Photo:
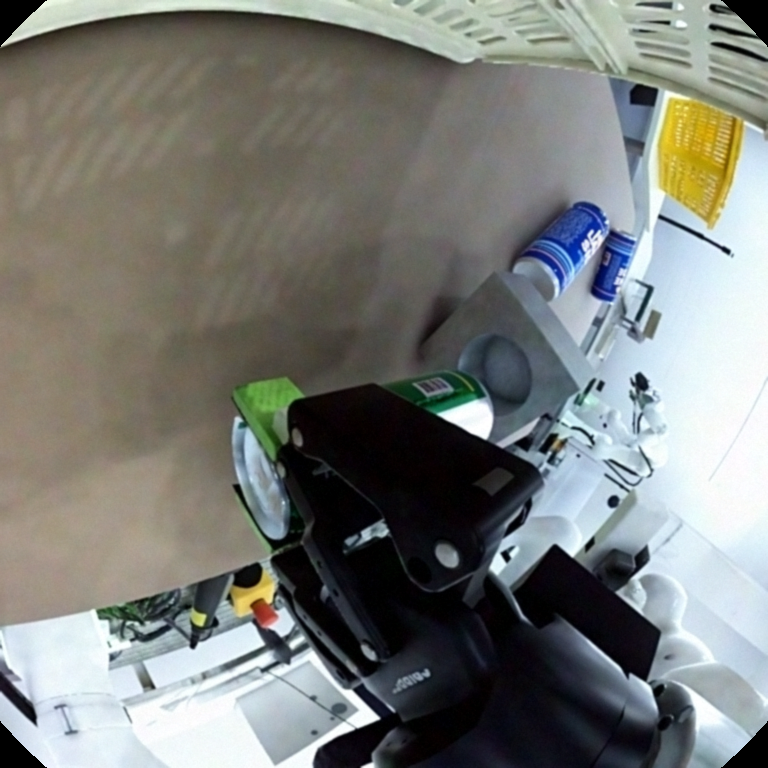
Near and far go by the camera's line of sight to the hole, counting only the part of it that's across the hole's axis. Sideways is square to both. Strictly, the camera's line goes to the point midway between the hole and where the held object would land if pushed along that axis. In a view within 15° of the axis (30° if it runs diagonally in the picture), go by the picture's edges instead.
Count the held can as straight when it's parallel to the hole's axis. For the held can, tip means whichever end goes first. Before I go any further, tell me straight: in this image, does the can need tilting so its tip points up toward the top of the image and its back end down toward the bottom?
Yes

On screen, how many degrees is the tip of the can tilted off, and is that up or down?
4°, down

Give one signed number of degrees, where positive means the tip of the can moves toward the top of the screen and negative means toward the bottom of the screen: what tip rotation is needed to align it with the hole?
4

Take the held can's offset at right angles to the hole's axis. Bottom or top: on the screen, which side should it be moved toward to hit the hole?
top

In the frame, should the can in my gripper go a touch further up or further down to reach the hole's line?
up

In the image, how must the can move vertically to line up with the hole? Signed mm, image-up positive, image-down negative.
+12.0 mm

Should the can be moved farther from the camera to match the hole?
No

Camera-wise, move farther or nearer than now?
Nearer

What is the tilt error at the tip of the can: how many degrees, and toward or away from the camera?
2° toward the camera

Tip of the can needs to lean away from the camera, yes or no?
Yes
